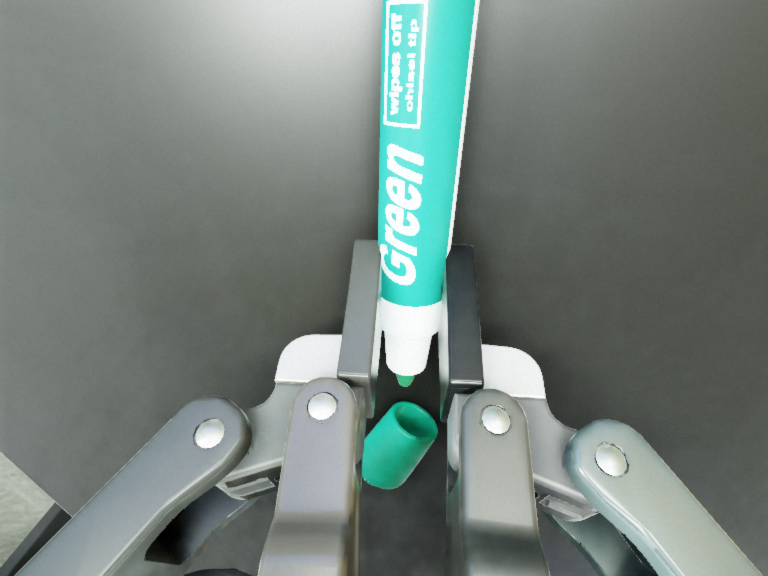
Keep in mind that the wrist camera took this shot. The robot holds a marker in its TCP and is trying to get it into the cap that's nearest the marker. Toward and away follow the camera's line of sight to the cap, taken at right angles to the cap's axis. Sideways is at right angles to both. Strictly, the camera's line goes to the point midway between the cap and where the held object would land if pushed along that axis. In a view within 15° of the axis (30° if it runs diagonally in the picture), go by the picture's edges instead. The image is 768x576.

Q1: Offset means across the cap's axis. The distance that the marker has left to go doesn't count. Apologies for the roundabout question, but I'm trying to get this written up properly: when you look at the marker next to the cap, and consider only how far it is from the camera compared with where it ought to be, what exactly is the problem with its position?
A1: It's too close to the camera

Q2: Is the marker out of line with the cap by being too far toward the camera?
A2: Yes

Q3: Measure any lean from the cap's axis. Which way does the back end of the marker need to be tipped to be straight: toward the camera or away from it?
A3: The back end needs to be tipped away from the camera.

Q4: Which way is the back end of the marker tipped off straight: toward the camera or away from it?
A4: The back end is tipped toward the camera.

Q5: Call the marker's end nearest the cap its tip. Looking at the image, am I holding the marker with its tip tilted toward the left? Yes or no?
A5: No

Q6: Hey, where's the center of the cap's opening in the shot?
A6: (414, 420)

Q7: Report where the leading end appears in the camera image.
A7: (404, 383)

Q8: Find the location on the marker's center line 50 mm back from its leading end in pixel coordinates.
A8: (415, 216)

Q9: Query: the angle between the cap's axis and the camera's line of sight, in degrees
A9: 53 deg

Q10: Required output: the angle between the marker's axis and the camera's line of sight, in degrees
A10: 50 deg

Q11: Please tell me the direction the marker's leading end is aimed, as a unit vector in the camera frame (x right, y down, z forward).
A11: [-0.03, 0.89, 0.46]

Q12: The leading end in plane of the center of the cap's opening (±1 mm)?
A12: no

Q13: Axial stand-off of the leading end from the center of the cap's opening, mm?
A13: 12.9 mm

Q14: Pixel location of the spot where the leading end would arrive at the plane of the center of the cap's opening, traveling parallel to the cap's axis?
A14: (385, 414)

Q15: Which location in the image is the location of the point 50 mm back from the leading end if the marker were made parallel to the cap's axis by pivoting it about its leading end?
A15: (497, 235)

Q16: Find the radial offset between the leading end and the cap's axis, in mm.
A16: 10.0 mm
